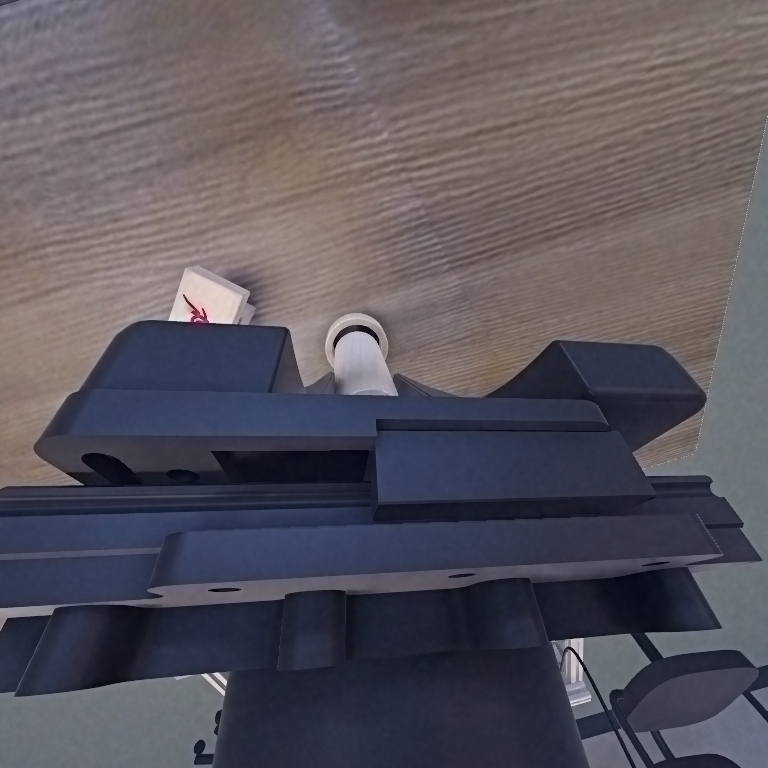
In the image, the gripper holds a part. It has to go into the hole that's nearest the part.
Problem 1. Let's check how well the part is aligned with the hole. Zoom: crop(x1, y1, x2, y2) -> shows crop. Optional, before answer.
crop(290, 300, 400, 410)
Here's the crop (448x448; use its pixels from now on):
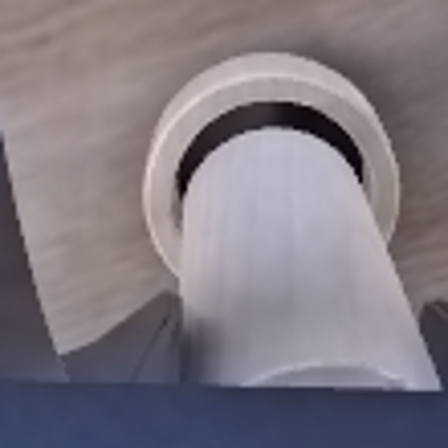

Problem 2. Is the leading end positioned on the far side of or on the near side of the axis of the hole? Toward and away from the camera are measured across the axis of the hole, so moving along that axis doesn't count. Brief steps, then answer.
Leading end at [275, 217], hole at [273, 199]
Gap along the axis ≈ 1.8 mm
Pushed straight in, it lands at [275, 214]
Its miss has a component of 14.7 px to the far side
Scale that way ≈ 5.79 px/mm
Offset = 14.7 / 5.79 = 2.5 mm
=> Far side
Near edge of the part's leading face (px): [264, 128]
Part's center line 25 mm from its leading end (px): [284, 270]
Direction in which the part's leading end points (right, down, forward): [-0.13, -0.40, 0.91]
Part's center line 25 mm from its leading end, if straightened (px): [282, 273]
